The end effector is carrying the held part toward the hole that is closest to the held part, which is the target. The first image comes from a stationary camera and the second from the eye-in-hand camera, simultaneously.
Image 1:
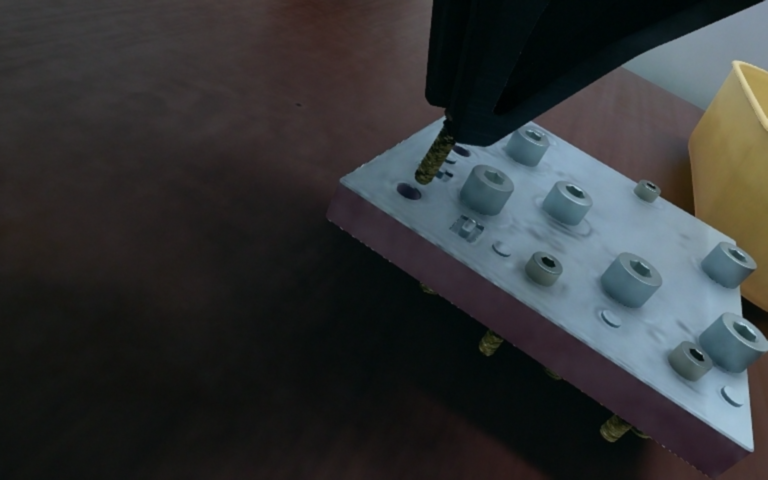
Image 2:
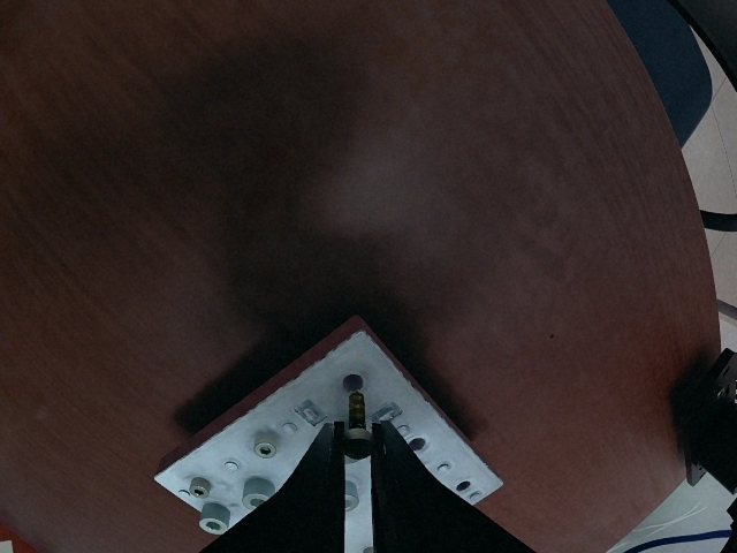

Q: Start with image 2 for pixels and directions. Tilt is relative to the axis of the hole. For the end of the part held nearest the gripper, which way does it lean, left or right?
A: left

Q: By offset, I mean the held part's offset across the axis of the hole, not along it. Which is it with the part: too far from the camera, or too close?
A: Too far from the camera, 2.8 mm.
